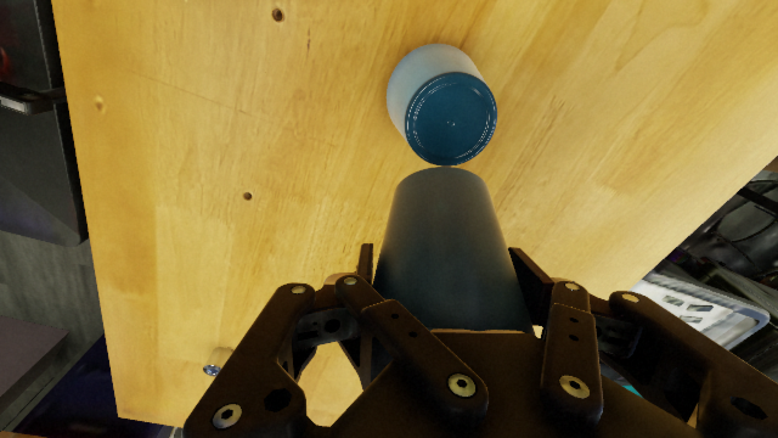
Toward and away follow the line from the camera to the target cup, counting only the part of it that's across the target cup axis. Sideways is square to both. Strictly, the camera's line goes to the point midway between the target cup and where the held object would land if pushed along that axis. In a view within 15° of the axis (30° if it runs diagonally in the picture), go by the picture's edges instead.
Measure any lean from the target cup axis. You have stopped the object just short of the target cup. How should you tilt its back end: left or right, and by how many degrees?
Right, 16°
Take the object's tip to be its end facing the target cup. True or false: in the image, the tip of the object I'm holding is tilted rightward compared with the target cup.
True
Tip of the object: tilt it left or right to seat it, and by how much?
Left by 16°
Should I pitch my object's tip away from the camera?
Yes.
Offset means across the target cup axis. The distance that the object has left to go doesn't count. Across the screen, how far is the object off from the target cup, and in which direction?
23 mm to the left
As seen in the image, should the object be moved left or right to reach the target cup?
Right
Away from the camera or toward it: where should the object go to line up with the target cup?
Toward it
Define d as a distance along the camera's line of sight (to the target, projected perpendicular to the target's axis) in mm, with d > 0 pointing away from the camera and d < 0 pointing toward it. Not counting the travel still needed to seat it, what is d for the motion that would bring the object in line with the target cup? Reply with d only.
-29
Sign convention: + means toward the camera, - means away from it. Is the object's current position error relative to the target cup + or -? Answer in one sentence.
The error is -.
